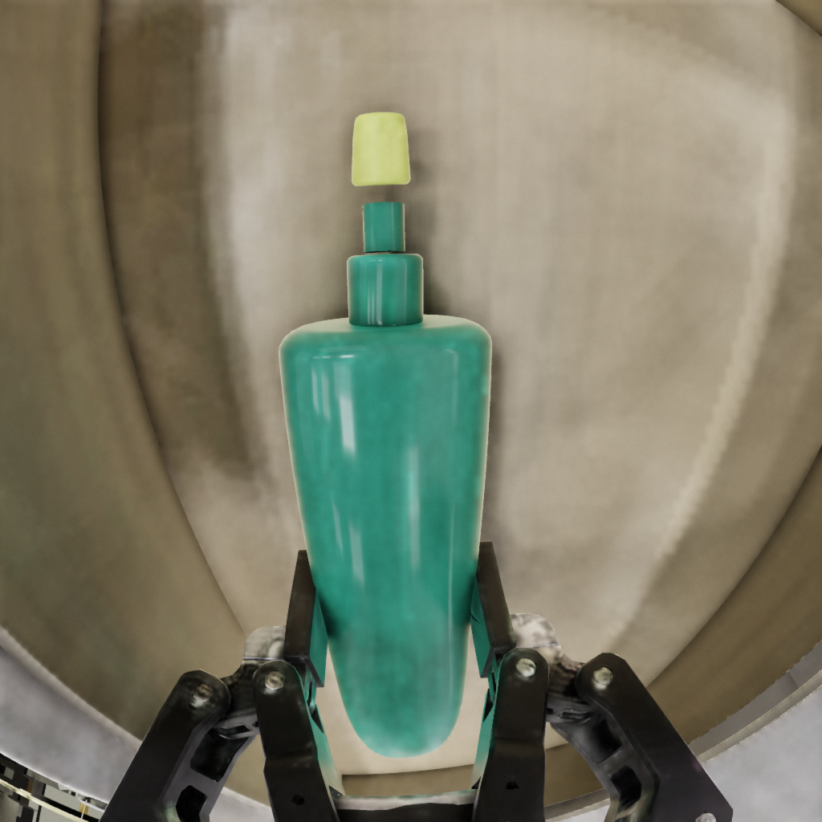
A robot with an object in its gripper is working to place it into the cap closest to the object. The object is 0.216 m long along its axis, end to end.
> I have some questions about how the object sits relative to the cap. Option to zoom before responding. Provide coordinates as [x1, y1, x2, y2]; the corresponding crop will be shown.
[300, 140, 440, 280]
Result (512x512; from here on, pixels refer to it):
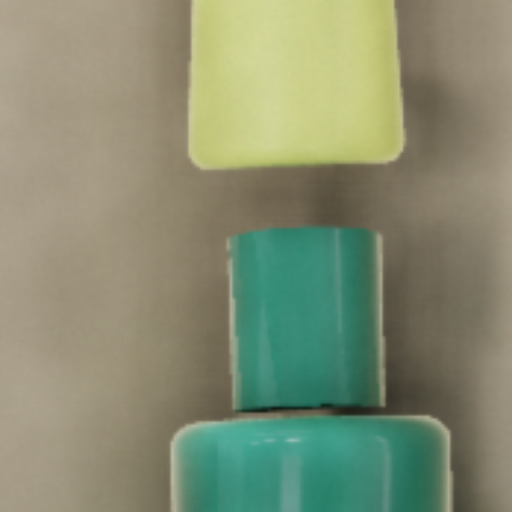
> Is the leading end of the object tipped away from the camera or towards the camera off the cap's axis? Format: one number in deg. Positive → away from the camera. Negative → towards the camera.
11
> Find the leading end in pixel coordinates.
(304,236)
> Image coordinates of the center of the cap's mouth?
(297,164)
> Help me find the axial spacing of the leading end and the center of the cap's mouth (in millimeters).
4.3 mm
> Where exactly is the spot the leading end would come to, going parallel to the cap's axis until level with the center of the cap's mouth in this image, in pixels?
(302,163)
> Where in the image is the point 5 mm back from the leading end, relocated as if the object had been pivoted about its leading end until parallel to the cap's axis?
(306,320)
